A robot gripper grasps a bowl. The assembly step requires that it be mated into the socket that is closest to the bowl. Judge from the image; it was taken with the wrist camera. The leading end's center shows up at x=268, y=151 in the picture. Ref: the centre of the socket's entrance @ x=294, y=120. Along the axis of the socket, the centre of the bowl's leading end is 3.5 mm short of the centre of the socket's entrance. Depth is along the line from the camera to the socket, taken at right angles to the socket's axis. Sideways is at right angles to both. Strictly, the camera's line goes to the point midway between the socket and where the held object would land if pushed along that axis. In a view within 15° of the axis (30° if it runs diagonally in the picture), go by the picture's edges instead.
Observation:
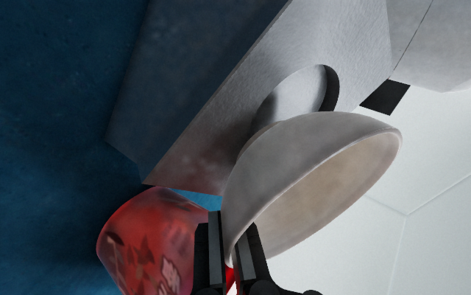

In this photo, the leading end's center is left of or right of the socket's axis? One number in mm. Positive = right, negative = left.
-28.9

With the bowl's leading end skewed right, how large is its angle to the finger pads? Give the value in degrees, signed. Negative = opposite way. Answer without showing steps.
-19

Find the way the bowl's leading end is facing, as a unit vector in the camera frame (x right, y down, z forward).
[-0.45, -0.66, 0.61]

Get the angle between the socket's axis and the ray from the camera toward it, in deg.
57°

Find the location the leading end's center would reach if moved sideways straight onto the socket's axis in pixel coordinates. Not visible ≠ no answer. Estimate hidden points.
x=297, y=123

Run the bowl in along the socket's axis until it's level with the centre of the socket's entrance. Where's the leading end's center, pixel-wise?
x=266, y=148
